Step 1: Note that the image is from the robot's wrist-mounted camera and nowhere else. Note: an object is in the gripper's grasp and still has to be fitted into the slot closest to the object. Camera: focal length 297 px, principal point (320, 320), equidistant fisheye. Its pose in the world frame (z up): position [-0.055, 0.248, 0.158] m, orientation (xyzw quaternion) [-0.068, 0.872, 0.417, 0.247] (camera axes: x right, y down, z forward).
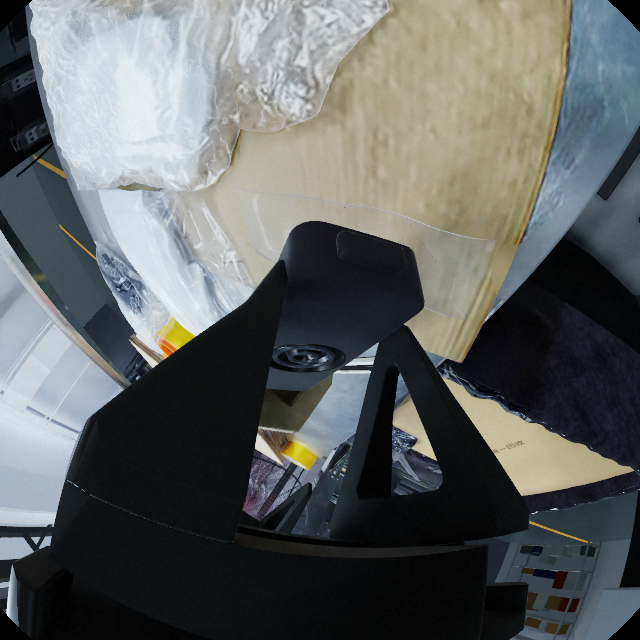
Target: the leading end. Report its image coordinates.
(273, 374)

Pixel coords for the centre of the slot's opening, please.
(273, 373)

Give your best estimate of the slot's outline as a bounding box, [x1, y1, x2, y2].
[236, 339, 310, 408]

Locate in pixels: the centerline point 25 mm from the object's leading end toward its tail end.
(283, 363)

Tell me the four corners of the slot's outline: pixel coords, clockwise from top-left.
(257, 339), (310, 383), (291, 408), (236, 362)

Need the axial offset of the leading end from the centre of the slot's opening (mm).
7.1

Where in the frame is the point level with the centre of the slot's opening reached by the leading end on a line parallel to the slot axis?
(271, 376)

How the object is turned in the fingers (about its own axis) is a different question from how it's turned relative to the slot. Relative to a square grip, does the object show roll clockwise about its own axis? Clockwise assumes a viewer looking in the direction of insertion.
No

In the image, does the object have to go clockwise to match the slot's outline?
Yes.

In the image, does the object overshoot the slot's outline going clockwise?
No.

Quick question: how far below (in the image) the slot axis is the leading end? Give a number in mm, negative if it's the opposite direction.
2.7

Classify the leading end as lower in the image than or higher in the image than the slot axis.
Lower

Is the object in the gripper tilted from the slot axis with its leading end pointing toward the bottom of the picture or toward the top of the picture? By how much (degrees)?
1° down

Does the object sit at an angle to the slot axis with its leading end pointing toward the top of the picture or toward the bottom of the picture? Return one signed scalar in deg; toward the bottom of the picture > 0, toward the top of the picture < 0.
1

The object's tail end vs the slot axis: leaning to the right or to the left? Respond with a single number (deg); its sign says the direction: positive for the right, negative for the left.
0

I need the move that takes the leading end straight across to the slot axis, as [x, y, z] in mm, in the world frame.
[0.0, 0.0, -3.1]

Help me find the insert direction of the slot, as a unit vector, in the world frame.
[0.50, 0.86, 0.00]

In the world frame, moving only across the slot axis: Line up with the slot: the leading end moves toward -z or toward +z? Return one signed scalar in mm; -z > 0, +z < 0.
3.1

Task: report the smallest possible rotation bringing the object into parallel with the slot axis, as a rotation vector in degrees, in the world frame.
[-1, 0, -1]
